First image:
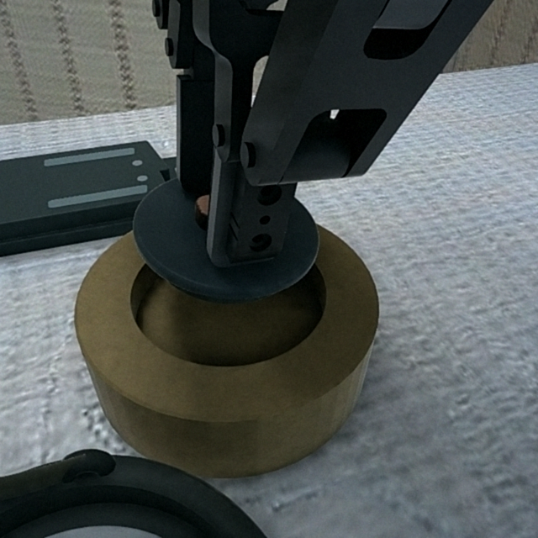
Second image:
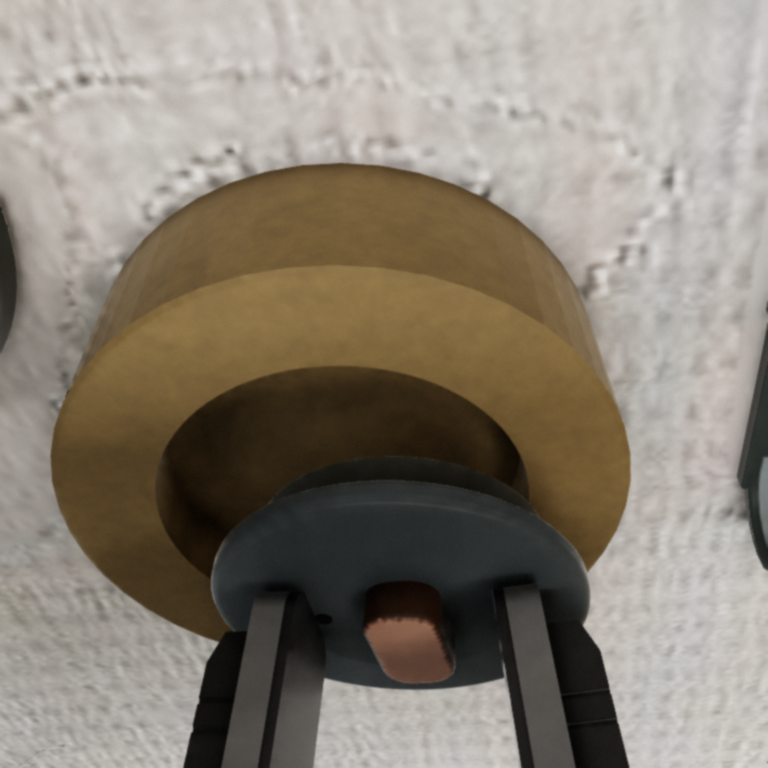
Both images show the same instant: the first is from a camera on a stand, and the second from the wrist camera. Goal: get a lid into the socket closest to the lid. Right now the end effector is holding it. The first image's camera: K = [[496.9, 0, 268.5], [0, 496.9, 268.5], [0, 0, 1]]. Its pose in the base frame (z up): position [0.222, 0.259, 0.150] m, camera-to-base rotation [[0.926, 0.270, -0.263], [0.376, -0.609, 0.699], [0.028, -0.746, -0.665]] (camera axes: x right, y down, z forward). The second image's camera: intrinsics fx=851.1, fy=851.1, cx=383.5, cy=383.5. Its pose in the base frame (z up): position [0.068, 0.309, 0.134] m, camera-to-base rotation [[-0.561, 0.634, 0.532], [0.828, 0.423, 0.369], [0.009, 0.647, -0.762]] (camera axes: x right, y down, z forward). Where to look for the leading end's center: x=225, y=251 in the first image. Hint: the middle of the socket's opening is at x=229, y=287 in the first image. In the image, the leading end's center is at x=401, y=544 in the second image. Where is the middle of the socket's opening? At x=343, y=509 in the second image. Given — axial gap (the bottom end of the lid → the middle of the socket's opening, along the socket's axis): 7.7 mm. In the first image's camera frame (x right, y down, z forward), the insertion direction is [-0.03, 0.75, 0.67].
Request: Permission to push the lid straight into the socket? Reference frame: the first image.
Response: Not yet. Swing the lid's tail end 7 degrees left and 3 degrees away from the camera, pivoting on its leading end. Move the lid 10.2 mm toward the camera. Then guide it straight in.
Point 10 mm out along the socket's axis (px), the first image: x=228, y=265
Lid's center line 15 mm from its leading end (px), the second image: x=398, y=624
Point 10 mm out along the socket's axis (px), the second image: x=341, y=554
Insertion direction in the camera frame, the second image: [-0.01, -0.65, 0.76]
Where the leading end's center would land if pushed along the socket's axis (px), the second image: x=400, y=510
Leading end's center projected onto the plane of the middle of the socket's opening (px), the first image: x=226, y=268

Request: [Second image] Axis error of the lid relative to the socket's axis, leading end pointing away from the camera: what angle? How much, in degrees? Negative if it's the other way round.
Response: -6

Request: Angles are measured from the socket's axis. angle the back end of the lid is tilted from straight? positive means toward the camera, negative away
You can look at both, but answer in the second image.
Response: -6°
